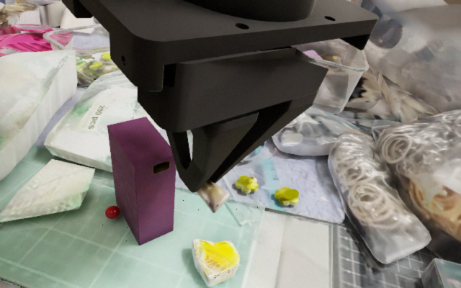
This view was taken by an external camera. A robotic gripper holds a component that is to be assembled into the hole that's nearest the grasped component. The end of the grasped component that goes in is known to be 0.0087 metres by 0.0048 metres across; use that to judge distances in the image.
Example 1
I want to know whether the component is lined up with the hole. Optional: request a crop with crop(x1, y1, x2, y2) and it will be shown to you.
crop(130, 120, 230, 220)
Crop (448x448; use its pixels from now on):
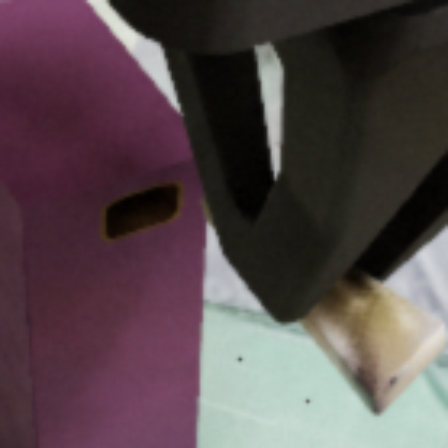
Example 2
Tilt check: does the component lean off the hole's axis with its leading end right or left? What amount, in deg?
left, 6 degrees
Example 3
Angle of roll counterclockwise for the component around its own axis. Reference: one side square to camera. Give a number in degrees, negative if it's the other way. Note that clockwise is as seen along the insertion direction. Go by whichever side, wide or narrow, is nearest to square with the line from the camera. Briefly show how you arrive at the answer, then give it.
Across its leading end, its midline runs from (197, 206) to (234, 184)
Square to the camera, that would run from (200, 212) to (231, 179)
So it's rolled about 23° clockwise
Answer: -23
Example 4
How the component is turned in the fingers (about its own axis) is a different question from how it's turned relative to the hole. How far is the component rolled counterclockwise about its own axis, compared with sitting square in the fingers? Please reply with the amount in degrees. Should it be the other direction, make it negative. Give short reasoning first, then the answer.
Across its leading end, its midline runs from (197, 206) to (234, 184)
Square in the fingers, that would run from (196, 202) to (234, 188)
So it's rolled about 14° counterclockwise
Answer: 14
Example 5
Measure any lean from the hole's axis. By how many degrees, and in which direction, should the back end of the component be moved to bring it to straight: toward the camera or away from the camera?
4°, away from the camera
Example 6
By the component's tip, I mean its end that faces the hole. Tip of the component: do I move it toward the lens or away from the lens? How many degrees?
Toward the lens, 4°
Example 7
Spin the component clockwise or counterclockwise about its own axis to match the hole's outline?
clockwise
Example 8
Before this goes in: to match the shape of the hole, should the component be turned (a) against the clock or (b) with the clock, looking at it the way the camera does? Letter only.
b
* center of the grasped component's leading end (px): (216, 195)
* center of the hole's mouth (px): (142, 210)
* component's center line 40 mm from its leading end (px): (400, 362)
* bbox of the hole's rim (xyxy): [105, 184, 179, 238]
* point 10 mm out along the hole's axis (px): (176, 256)
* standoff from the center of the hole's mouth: 4.9 mm
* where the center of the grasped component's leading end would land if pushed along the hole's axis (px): (199, 174)
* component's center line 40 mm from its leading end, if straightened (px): (378, 398)
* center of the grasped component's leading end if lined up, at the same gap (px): (158, 232)
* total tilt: 7 degrees
